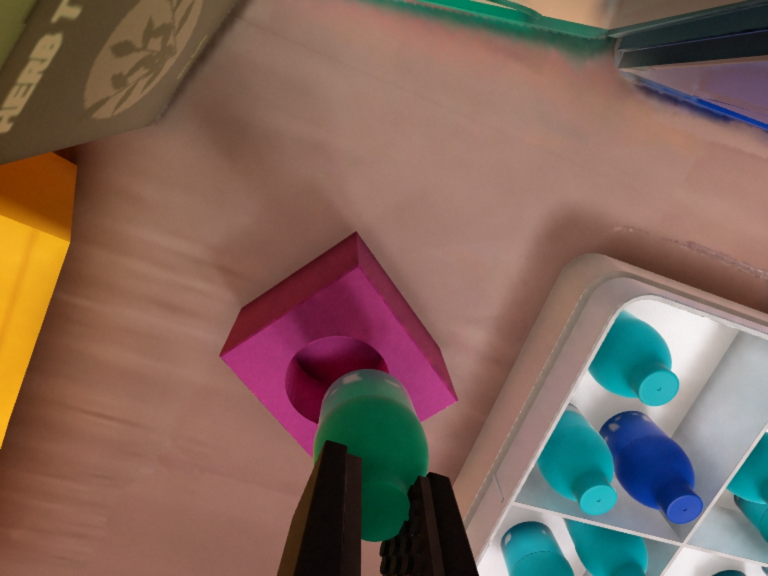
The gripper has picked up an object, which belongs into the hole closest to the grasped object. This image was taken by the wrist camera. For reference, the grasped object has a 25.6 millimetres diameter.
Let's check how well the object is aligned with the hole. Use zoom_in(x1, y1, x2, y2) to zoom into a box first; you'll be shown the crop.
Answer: zoom_in(190, 206, 560, 576)
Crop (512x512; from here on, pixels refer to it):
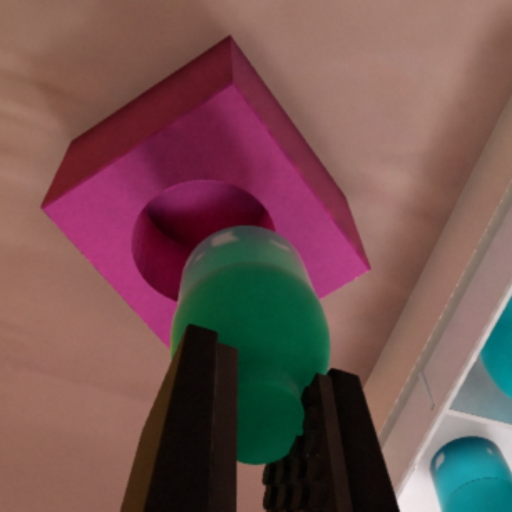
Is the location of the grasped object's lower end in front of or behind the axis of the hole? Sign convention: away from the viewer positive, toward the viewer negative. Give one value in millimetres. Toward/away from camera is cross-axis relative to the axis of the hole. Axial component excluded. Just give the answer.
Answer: -4.9
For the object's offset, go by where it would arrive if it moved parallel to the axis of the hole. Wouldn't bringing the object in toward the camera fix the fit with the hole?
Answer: No
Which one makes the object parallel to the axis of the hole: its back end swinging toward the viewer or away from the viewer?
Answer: away
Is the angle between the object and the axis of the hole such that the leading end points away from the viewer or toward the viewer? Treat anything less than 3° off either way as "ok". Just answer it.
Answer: away
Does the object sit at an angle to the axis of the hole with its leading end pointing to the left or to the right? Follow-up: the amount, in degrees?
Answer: left, 0.8°
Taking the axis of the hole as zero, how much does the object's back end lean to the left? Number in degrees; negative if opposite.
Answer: -0.8
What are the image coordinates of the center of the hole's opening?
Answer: (204, 245)
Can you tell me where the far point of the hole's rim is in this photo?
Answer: (206, 306)
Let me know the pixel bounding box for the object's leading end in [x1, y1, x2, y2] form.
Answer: [181, 224, 306, 337]
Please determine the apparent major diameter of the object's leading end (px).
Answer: 126 px
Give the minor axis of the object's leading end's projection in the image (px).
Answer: 113 px
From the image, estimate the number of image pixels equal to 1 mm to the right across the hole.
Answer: 4.6
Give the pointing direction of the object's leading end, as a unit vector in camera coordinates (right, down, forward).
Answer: [-0.08, -0.25, 0.97]
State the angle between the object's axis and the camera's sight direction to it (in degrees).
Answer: 27.5°
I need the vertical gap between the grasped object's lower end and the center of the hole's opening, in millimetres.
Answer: 21.8 mm
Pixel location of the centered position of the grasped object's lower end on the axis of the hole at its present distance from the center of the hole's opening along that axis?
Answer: (202, 305)
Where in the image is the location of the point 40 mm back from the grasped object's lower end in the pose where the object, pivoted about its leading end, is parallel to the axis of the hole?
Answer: (254, 449)
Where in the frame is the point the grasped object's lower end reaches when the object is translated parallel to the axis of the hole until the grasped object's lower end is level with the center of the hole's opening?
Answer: (240, 224)
